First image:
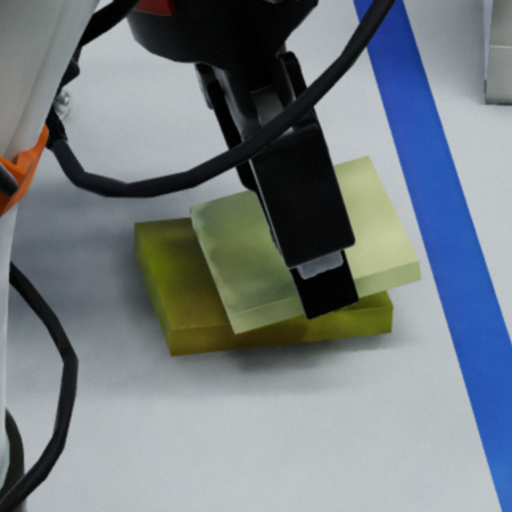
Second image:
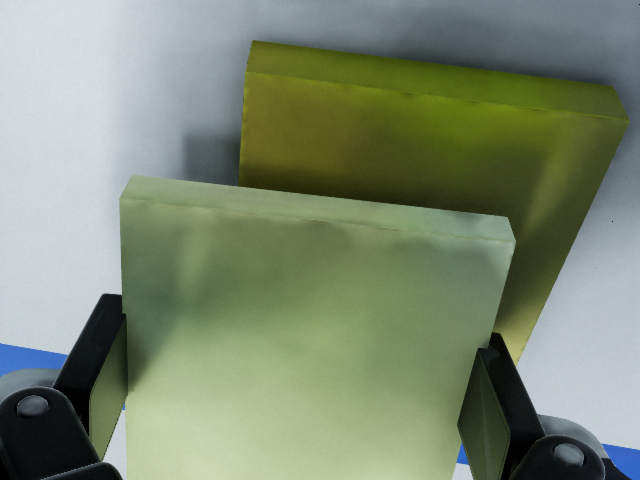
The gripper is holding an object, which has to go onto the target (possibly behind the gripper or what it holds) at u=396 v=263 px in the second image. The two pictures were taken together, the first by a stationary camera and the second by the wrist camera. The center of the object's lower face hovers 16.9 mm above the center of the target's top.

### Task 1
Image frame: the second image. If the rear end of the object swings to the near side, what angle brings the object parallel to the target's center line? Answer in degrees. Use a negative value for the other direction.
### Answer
-11.7
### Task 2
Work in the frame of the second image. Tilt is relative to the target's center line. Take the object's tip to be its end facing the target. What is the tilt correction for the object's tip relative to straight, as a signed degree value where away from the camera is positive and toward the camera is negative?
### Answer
-11.7°
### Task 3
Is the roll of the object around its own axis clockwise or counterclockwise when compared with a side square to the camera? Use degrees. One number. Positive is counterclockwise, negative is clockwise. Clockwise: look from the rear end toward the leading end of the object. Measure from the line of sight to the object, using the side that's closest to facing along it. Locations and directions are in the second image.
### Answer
-3.8
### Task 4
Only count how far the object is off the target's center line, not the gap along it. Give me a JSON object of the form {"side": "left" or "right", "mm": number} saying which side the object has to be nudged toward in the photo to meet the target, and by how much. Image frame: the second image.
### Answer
{"side": "right", "mm": 21.2}
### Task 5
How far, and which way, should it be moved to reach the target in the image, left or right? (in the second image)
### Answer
21.2 mm right
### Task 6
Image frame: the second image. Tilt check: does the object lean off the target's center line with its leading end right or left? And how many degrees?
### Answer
left, 1.4 degrees
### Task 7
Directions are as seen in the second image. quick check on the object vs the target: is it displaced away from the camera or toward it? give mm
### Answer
away from the camera, 9.5 mm
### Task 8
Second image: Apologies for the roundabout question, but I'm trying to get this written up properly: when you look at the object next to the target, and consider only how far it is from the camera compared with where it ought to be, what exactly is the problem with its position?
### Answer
It's too far from the camera
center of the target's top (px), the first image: (261, 263)
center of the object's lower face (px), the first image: (304, 252)
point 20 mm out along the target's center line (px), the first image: (263, 222)
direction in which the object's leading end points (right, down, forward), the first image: [0.16, 0.77, 0.62]
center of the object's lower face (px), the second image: (303, 345)
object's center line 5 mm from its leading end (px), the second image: (303, 359)
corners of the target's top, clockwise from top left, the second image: (242, 70), (633, 119), (503, 397), (224, 368)
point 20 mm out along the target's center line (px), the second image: (400, 327)
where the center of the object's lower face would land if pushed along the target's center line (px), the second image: (307, 291)
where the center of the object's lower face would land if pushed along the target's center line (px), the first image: (303, 287)
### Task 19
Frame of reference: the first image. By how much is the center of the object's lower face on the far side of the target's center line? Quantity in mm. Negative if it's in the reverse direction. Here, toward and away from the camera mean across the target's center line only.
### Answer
-15.9
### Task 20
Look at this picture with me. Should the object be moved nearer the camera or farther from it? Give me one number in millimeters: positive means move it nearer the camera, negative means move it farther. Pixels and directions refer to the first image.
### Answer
-15.9 mm
